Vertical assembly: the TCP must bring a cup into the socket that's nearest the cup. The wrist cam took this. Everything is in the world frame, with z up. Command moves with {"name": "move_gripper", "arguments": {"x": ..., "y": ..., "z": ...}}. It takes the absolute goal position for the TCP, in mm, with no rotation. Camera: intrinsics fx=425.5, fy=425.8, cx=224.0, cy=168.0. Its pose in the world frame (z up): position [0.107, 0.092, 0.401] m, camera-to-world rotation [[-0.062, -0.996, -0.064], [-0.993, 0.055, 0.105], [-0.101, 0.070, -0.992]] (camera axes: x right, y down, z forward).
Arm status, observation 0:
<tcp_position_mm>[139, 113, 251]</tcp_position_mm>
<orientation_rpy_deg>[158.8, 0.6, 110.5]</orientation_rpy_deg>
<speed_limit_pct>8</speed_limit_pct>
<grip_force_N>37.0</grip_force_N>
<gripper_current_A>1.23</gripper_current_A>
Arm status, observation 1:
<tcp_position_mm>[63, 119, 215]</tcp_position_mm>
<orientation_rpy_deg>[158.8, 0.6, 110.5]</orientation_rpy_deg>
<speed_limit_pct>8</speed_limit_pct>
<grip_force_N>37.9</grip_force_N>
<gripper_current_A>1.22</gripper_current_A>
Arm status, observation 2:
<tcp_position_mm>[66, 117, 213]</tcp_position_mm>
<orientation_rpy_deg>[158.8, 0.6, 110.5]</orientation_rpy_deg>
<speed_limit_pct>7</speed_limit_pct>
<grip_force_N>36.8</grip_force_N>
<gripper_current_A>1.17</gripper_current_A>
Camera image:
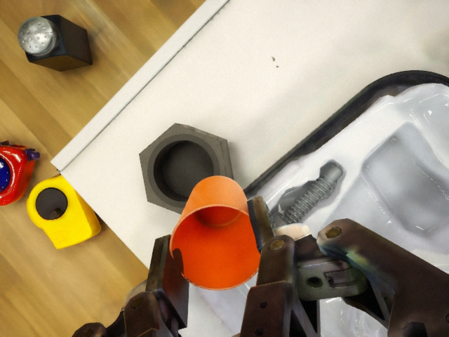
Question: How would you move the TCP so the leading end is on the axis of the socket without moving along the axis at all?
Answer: {"name": "move_gripper", "arguments": {"x": 82, "y": 139, "z": 213}}
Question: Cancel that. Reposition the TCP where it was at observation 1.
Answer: {"name": "move_gripper", "arguments": {"x": 63, "y": 119, "z": 215}}
